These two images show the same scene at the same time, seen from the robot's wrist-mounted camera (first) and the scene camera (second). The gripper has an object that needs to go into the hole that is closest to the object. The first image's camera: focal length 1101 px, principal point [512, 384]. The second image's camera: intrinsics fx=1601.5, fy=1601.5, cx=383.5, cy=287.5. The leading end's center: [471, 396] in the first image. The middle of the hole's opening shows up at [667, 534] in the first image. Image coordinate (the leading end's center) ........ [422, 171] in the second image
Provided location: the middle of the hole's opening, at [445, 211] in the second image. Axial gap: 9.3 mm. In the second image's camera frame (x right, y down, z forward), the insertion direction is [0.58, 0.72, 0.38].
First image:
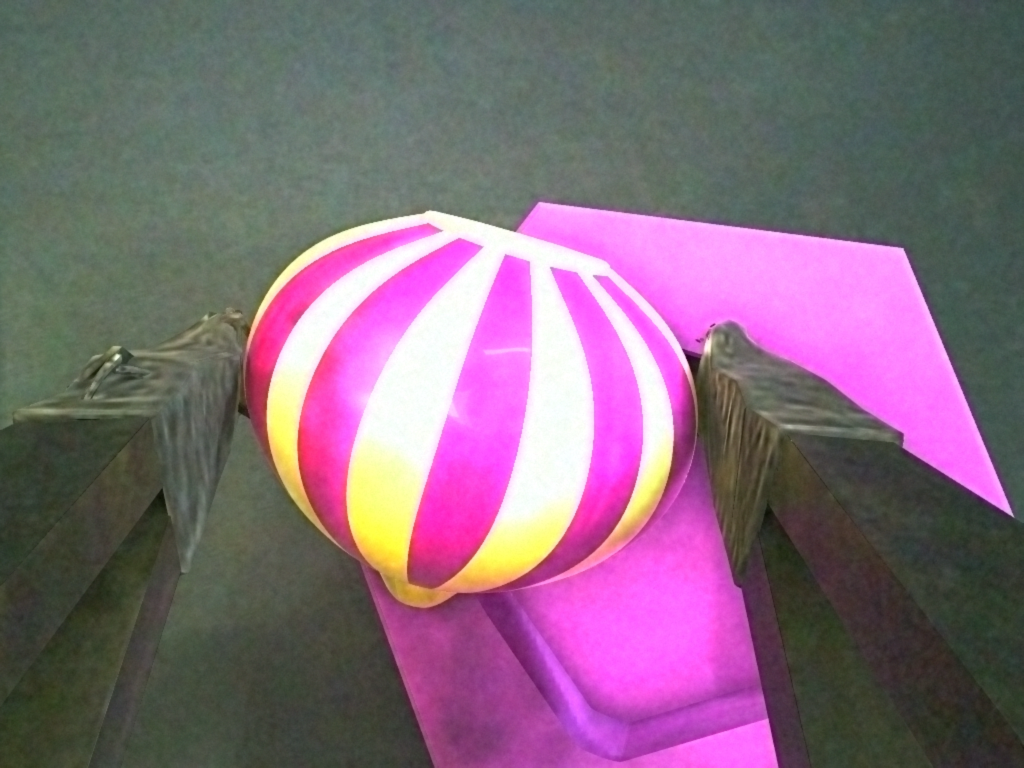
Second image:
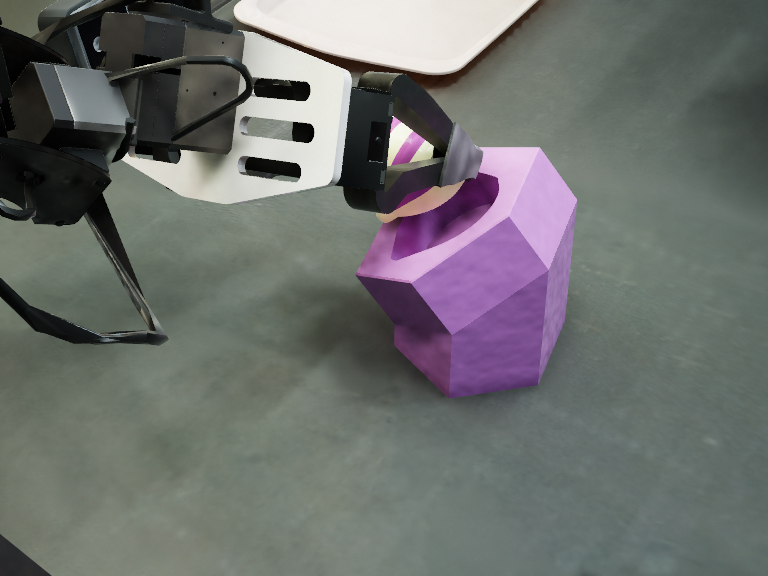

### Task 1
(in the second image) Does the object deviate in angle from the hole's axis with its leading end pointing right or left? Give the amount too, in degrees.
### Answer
8 degrees right
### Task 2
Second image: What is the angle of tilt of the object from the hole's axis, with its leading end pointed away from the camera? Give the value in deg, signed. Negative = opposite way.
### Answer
19
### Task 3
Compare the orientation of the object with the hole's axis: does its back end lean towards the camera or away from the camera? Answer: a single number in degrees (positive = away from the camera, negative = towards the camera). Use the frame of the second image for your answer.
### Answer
-19
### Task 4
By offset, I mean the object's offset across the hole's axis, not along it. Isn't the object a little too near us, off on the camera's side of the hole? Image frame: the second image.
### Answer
No
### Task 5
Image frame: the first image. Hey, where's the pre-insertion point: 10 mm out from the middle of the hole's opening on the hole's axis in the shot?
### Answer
[663, 544]
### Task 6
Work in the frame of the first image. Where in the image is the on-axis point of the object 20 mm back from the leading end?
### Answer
[470, 448]
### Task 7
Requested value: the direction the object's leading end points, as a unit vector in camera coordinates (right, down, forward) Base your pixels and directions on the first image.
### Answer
[-0.03, -0.27, 0.96]
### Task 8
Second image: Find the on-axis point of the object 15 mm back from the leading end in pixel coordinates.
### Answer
[403, 153]
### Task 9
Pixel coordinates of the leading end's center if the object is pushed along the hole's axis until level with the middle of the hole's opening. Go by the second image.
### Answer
[434, 187]
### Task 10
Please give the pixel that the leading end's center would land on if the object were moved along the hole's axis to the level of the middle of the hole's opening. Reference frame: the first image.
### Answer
[485, 396]
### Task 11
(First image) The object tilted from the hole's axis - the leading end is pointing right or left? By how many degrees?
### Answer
12 degrees left
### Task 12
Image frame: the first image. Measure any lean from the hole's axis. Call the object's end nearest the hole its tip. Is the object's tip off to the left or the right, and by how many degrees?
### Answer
The left, 12°
